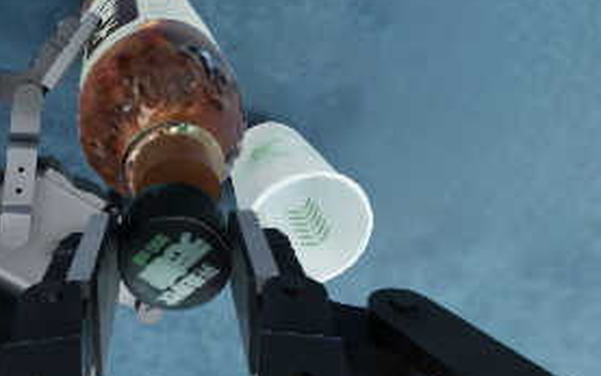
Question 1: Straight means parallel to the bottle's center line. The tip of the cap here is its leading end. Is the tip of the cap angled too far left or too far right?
Too far right

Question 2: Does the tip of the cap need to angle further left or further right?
Further left

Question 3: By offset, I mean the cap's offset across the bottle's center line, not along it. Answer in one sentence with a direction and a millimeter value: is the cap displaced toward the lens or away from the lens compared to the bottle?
It is displaced 8 mm away from the lens.

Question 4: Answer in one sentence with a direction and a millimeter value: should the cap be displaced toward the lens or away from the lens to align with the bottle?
It should be displaced 8 mm toward the lens.

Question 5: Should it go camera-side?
Yes.

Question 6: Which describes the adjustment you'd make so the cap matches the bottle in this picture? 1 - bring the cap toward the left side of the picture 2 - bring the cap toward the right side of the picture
2

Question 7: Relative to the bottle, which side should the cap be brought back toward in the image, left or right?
Right

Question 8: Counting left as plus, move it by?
-3 mm
